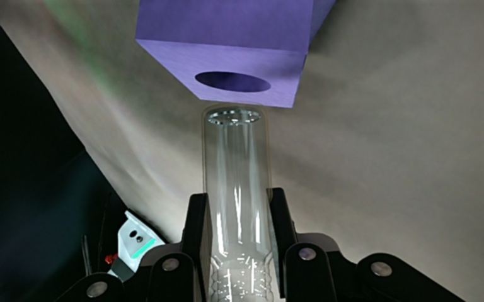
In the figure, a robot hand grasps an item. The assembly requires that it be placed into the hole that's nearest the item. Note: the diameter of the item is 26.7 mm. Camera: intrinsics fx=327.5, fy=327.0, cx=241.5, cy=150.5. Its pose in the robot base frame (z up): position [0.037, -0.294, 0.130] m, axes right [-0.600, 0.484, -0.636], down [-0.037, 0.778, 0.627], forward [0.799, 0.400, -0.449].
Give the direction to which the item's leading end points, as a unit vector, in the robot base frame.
[0.17, -0.74, -0.65]
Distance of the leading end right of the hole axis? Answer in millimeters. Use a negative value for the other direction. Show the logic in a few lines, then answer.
Leading end at [234, 108], hole at [233, 82]
Gap along the axis ≈ 10.2 mm
Pushed straight in, it lands at [237, 83]
Its miss has a component of 4.2 px right
Scale that way ≈ 2.48 px/mm
Offset = 4.2 / 2.48 = 1.7 mm
=> 1.7
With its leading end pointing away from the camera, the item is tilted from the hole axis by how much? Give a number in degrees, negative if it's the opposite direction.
6
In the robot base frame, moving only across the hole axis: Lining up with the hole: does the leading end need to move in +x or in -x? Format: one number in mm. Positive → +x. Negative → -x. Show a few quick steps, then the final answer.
Move right ≈ -1.7 mm, along [-0.56, 0.59, -0.58]
Move away from the camera ≈ 0.0 mm, along [0.83, 0.40, -0.40]
x: -1.7 × -0.56 + 0.0 × 0.83 = 1.0 mm
=> 1.0
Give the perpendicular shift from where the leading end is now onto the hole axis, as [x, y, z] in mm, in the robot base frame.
[1.0, -1.0, 1.0]
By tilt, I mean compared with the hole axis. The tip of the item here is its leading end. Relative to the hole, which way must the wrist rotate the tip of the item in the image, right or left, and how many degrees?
Right, 9 degrees
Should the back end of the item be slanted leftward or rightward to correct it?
It should be slanted leftward.
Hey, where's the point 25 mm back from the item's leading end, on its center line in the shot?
[236, 170]
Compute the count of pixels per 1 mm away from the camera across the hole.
0.6
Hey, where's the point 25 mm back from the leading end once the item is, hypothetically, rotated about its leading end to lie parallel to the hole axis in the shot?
[227, 170]
